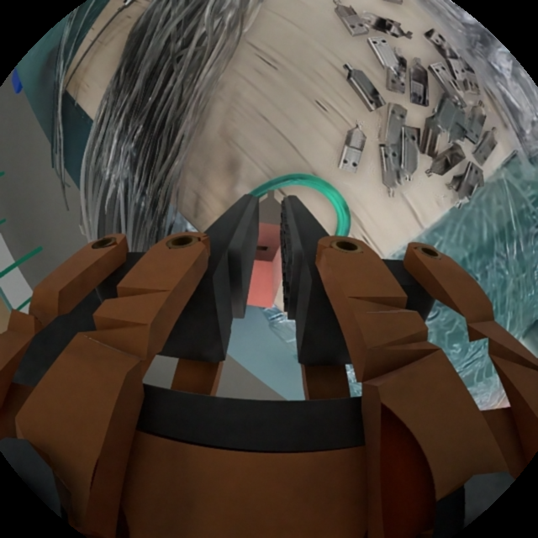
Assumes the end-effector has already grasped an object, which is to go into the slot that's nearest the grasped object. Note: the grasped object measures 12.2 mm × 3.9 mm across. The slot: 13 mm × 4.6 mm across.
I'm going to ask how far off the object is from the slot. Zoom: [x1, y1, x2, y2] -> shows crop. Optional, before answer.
[210, 160, 310, 260]
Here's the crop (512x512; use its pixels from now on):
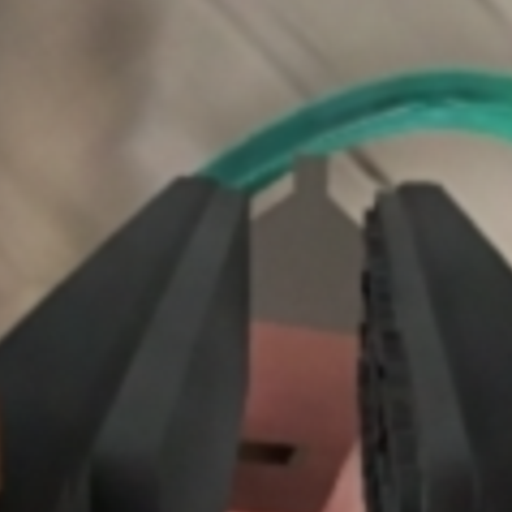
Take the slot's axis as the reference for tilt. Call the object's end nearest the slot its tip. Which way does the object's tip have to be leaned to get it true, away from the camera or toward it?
Toward
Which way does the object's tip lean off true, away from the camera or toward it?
Away
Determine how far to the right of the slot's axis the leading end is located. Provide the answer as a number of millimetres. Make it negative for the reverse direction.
7.4
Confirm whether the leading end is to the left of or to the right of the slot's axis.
right
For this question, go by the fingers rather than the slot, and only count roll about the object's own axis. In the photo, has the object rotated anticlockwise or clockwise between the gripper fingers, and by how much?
It has rotated 11° clockwise between the fingers.
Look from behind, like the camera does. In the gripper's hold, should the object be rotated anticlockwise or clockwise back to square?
It should be rotated anticlockwise by 11 degrees.
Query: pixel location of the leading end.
[303, 338]
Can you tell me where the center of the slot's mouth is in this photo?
[229, 449]
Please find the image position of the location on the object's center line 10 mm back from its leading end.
[305, 249]
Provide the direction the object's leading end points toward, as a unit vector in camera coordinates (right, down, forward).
[-0.02, 0.70, 0.71]
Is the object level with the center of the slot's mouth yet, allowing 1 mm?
no
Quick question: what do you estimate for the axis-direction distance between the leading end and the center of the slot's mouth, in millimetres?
11.5
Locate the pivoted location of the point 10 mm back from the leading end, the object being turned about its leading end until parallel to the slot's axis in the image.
[304, 238]
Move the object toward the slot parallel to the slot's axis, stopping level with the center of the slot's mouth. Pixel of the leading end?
[302, 446]
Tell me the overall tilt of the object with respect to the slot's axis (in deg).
16
